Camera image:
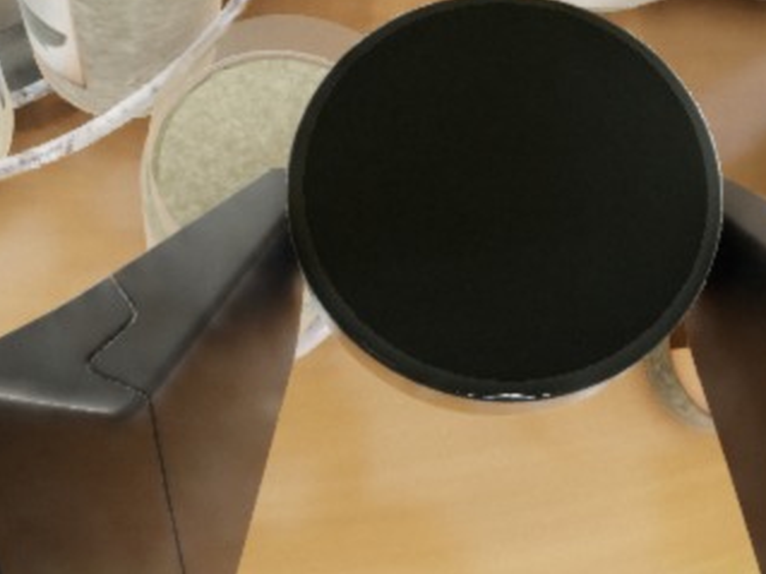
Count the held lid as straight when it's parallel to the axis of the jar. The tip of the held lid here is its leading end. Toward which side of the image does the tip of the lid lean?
Right
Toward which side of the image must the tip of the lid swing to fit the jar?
Left
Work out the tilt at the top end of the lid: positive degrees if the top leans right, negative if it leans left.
-13°
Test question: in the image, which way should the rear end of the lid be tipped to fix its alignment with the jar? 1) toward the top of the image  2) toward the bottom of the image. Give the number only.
2
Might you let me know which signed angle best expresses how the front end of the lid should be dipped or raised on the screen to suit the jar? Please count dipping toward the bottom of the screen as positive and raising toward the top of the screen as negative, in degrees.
-3°
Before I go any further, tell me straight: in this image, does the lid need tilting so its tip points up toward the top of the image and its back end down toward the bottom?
Yes
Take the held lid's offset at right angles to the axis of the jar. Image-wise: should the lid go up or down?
Up
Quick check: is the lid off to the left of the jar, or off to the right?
It's off to the right.
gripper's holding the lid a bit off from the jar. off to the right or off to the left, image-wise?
to the right
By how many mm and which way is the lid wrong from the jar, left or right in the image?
20.1 mm right
